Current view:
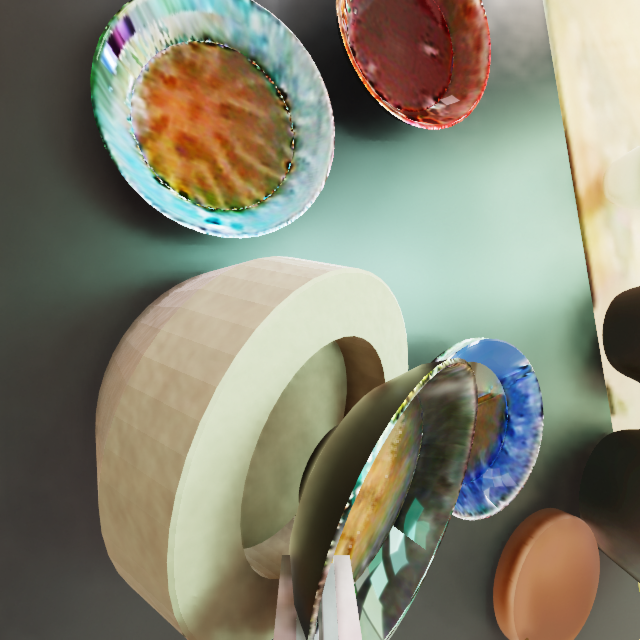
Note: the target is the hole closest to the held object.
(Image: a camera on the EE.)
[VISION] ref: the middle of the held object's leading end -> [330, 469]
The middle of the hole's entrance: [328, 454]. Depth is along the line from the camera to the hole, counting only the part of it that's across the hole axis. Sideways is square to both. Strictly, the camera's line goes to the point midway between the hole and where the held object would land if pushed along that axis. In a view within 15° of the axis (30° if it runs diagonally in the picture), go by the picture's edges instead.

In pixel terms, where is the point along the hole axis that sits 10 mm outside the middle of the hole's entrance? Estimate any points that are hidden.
[356, 467]
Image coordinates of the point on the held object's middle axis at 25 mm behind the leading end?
[407, 511]
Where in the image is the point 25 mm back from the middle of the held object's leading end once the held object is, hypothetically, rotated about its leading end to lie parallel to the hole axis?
[409, 506]
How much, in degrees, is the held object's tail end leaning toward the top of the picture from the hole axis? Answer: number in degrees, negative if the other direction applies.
-3
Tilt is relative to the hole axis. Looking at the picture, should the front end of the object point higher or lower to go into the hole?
lower
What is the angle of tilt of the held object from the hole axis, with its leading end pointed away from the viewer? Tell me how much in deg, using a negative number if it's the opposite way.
0
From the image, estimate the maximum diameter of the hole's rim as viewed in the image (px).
258 px
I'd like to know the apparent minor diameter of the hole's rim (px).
114 px
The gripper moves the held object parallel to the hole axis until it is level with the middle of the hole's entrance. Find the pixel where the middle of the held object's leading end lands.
[323, 465]
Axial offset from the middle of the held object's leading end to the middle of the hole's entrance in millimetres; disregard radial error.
2 mm
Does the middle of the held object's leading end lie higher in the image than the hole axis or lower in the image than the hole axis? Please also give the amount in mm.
lower, 4 mm
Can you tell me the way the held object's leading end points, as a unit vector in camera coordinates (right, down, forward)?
[-0.78, -0.25, 0.57]
